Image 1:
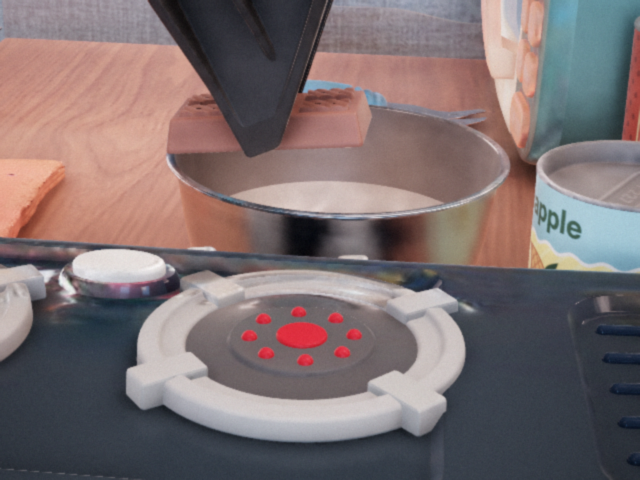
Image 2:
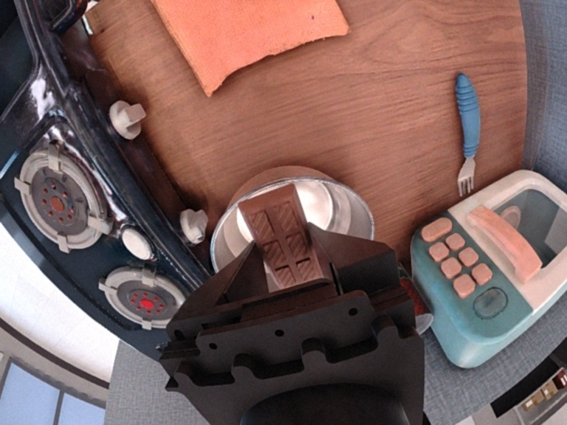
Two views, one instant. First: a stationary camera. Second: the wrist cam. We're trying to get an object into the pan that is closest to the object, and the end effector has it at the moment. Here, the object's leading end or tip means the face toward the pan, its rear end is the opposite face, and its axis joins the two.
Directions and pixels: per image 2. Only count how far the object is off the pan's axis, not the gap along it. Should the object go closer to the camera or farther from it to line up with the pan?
Farther

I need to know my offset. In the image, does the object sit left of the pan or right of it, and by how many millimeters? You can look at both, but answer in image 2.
Left of it, 5.7 mm

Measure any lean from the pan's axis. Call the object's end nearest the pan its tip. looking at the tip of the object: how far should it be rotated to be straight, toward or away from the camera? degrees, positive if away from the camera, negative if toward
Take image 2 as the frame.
-6.0°

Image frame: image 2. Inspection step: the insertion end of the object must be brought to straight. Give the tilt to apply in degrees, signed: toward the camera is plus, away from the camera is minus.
6.0°
